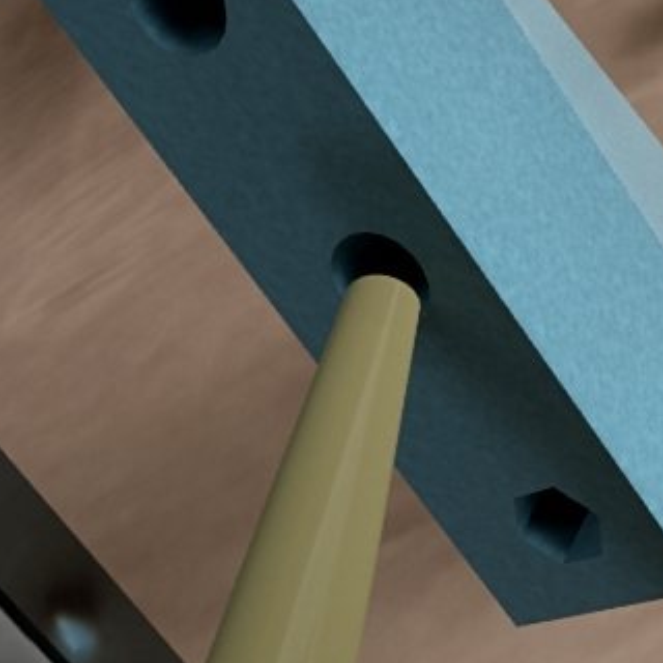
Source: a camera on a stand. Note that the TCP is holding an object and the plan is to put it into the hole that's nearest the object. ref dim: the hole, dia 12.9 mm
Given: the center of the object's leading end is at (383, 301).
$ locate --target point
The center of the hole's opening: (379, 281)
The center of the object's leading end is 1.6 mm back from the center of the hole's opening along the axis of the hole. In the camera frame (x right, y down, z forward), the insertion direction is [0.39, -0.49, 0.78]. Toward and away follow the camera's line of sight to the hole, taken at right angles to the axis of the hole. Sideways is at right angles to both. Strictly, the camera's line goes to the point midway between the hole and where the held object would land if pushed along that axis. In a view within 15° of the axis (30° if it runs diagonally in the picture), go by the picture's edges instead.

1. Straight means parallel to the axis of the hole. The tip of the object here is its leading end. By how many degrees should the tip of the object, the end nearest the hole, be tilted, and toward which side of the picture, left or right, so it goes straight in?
19° to the right
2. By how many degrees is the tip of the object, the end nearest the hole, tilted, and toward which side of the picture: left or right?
19° to the left
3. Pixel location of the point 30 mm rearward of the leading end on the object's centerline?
(321, 526)
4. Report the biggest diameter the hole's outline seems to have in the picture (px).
111 px
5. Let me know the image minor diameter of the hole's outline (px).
80 px
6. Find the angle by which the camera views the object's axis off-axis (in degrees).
48°
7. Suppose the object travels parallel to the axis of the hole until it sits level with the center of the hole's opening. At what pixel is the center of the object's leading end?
(389, 294)
